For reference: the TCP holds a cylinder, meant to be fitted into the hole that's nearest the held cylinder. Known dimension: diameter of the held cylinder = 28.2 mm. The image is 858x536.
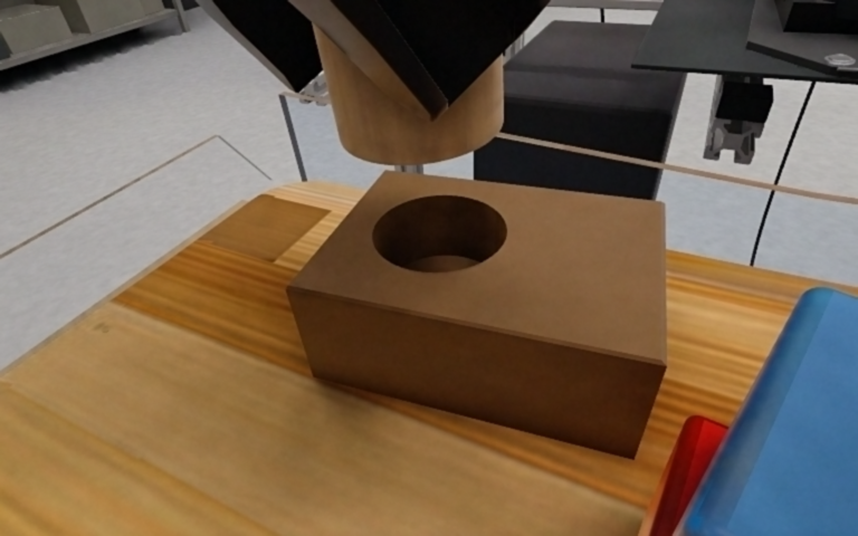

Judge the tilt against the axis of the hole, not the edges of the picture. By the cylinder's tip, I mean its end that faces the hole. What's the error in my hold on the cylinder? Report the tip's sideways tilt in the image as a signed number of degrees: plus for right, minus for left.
3°
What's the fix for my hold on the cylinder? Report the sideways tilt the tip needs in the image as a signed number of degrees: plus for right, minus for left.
-3°
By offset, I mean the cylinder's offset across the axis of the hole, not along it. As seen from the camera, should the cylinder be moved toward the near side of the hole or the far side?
far
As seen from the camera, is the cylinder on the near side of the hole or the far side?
near
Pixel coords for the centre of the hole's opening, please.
(439, 229)
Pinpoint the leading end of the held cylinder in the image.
(421, 127)
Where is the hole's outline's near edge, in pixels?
(442, 272)
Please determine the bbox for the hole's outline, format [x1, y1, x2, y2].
[372, 195, 507, 272]
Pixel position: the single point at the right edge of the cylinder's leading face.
(503, 117)
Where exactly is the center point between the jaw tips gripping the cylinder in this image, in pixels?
(398, 52)
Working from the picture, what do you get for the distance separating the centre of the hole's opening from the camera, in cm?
10.9 cm
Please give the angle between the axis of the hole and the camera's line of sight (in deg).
56
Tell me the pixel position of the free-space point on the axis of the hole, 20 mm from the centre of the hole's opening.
(433, 143)
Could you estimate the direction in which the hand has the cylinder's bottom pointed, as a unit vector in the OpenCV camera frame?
[0.11, 0.77, 0.63]
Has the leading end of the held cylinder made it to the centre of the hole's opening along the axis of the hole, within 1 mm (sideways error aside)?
No
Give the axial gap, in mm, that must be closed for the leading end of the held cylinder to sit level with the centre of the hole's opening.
26.1 mm
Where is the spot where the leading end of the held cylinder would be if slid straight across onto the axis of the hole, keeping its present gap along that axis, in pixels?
(432, 112)
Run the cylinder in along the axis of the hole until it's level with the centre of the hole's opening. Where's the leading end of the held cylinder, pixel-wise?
(430, 248)
